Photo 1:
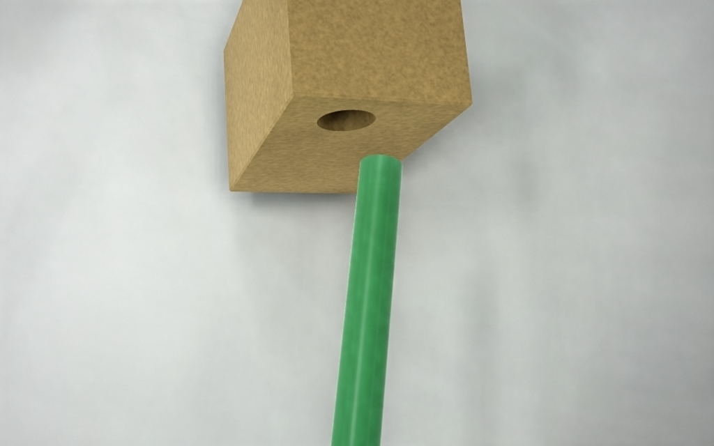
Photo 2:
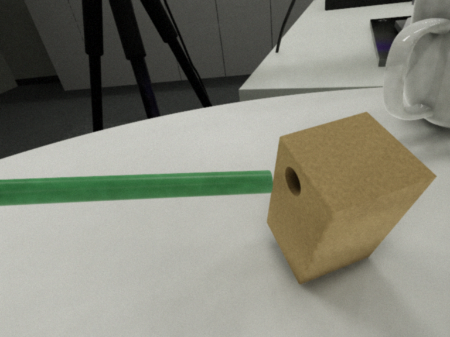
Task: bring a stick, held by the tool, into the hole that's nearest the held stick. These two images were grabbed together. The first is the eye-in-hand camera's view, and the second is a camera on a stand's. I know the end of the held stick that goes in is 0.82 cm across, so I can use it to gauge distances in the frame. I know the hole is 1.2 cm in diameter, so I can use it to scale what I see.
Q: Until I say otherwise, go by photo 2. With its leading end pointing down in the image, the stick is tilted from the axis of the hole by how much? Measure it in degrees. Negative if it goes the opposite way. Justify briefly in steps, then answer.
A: Leading end at (269, 181)
50 mm back along its center line: (118, 188)
If it were straight, that would be at (123, 228)
The difference has a component of 39.5 px up in the image
At about 3.15 px/mm, that's 39.5 / 3.15 = 12.5 mm
Its tail end leans asin(12.5 / 50) = 14° that way, so its leading end points down in the image
So: 14

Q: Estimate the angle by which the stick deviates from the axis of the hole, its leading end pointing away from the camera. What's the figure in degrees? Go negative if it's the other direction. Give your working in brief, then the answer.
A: If it were straight, the stick would be seen about 71° from end-on
It's seen about 73° from end-on
Its tail end leans 73 - 71 = 2° farther from the camera, so its leading end points closer to the camera
So: -2

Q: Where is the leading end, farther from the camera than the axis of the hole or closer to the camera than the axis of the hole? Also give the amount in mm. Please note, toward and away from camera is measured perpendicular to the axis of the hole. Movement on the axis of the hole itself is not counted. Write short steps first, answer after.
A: Photo 2: leading end at (269, 181), hole at (292, 181)
Photo 1: leading end at (381, 164), hole at (346, 120)
Let g be the gap along the axis, d the offset away from photo 2's camera, and s the offset downward in photo 2
s ≈ -2.5 mm
In photo 2 it looks 7.4 mm out along the axis: 0.92 g + 0.39 d = 7.4
In photo 1 it looks 5.9 mm across the axis (right is positive): -0.8 d + 0.6 s = 5.9
Solving: g = 12.0 mm, d = -9.2 mm
So: closer, 9.2 mm

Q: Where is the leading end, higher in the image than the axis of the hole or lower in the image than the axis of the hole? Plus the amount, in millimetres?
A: higher, 2.5 mm
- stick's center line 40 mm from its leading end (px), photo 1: (360, 377)
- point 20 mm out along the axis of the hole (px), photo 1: (353, 217)
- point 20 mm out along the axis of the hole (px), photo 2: (244, 197)
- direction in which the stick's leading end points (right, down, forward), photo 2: [0.99, -0.04, 0.14]
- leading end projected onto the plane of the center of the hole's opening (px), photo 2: (300, 171)
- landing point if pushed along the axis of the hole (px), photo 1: (376, 104)
